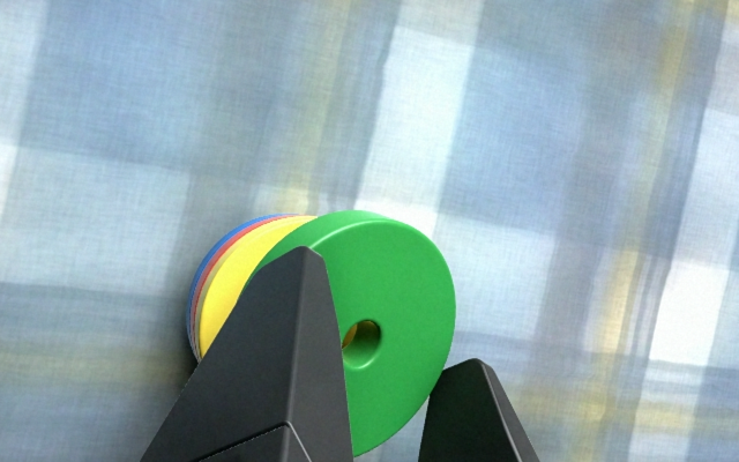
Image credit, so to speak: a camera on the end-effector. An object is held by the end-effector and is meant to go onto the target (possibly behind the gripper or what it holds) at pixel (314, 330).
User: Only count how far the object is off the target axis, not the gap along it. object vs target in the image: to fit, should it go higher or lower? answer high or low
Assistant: low
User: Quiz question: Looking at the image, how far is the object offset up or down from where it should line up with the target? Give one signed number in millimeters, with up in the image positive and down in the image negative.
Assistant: +2 mm
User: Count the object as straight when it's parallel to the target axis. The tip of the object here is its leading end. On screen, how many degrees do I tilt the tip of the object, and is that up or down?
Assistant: 11°, down
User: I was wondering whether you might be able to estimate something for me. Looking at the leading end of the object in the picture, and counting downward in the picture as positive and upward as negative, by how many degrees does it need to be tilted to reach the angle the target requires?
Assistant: +11°
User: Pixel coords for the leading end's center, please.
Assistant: [336, 328]
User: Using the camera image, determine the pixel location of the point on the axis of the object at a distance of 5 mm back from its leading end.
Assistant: [353, 338]
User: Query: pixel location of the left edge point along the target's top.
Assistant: [197, 338]
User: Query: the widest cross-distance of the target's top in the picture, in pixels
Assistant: 230 px
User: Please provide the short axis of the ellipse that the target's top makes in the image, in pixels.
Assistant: 214 px
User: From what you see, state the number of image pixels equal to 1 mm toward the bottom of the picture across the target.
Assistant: 5.2
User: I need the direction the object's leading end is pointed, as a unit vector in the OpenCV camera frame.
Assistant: [-0.59, -0.24, 0.77]
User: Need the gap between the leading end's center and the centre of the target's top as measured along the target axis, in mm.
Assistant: 12 mm
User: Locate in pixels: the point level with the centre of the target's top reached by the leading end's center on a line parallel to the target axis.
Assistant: [318, 317]
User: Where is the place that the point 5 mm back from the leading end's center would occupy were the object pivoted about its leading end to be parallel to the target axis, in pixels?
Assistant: [345, 334]
